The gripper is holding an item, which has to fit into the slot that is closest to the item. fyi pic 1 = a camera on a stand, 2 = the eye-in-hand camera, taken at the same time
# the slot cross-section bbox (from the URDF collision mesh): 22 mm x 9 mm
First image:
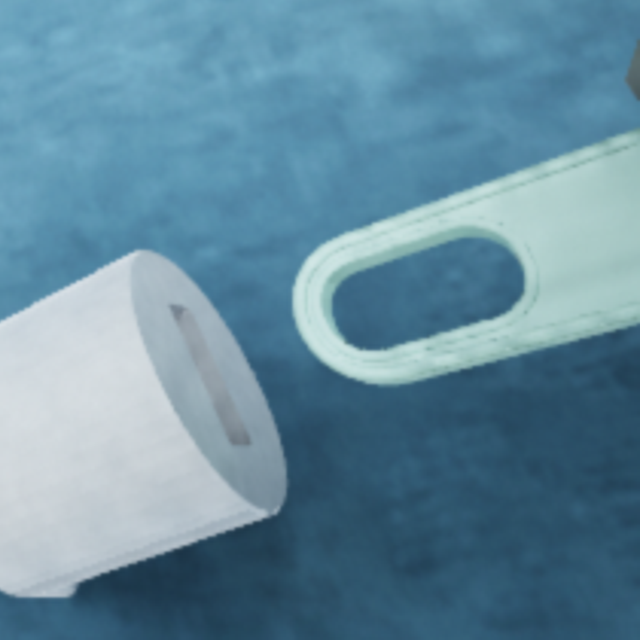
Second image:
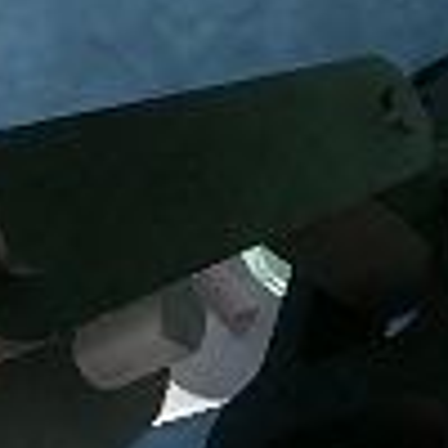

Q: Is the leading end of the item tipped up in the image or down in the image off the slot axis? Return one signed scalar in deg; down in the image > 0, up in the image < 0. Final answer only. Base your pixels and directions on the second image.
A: -3

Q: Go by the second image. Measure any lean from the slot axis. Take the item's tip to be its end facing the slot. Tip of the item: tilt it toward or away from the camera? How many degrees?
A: Away, 7°

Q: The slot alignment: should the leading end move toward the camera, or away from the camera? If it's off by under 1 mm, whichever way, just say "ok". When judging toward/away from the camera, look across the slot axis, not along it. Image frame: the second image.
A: ok
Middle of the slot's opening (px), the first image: (209, 373)
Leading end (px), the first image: (302, 329)
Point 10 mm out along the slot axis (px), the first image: (271, 346)
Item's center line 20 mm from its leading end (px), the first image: (454, 283)
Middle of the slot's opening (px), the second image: (212, 282)
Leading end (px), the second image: (259, 260)
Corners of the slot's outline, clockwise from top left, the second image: (185, 224), (261, 306), (240, 342), (160, 257)
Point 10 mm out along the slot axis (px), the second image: (244, 268)
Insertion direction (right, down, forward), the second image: [-0.63, 0.44, 0.63]
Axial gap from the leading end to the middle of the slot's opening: 14.9 mm
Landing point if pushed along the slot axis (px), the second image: (210, 282)
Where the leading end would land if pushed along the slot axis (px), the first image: (208, 370)

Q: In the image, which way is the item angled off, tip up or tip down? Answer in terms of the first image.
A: Tip up

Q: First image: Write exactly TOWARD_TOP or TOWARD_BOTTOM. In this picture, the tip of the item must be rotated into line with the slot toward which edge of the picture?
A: TOWARD_BOTTOM
